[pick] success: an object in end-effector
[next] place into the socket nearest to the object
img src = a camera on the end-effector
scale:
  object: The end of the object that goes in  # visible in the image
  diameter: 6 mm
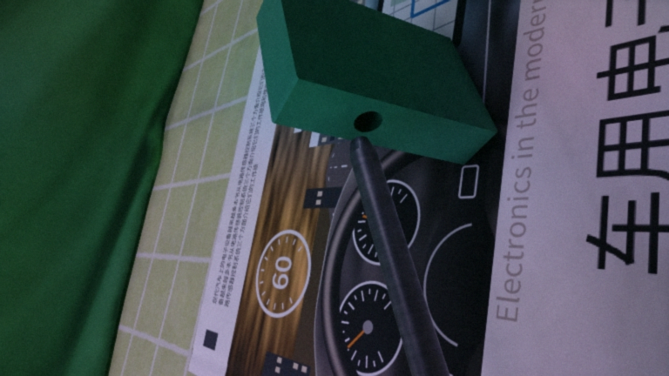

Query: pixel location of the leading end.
(359, 141)

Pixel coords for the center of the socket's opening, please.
(368, 122)

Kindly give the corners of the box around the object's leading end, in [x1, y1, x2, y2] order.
[348, 134, 370, 148]

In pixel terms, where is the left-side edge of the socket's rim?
(354, 126)

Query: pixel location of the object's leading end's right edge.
(370, 138)

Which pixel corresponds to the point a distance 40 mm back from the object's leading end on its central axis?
(414, 321)

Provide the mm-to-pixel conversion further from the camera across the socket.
2.9

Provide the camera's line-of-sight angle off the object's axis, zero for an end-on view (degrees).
55°

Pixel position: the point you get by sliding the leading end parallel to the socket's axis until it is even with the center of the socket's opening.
(352, 118)

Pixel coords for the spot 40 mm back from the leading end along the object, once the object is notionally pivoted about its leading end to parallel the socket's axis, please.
(409, 316)

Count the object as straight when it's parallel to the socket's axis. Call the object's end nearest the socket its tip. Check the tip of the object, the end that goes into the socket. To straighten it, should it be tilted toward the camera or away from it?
Away from it

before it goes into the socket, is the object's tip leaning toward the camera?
yes

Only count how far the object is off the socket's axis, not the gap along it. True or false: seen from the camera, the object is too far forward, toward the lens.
True

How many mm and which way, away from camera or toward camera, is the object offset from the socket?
2.5 mm toward the camera.

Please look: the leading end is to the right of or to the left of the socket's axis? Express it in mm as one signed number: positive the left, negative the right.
+3.1
